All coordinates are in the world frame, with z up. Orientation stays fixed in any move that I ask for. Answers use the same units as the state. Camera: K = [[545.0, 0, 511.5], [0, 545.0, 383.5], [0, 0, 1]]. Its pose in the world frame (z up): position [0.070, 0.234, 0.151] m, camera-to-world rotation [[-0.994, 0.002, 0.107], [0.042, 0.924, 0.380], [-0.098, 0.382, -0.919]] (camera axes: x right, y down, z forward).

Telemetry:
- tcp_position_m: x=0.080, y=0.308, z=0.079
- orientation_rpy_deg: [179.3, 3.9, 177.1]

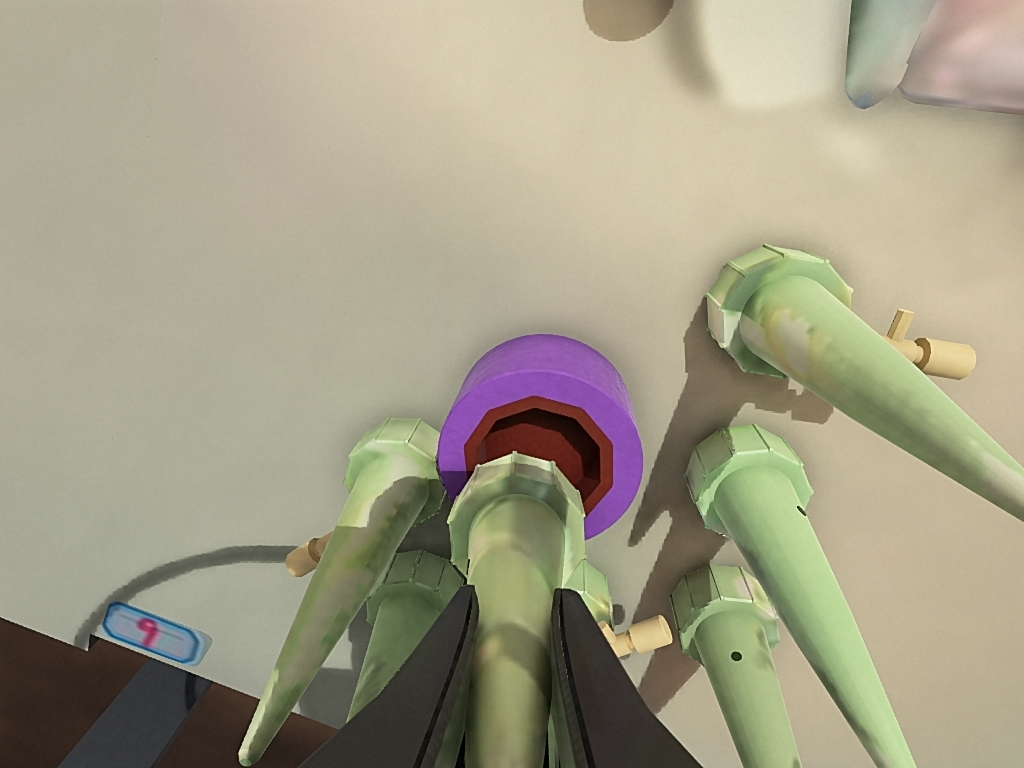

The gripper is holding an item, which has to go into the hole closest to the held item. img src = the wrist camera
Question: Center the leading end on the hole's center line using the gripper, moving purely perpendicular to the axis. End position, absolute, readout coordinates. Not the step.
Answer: x=0.075, y=0.300, z=0.079
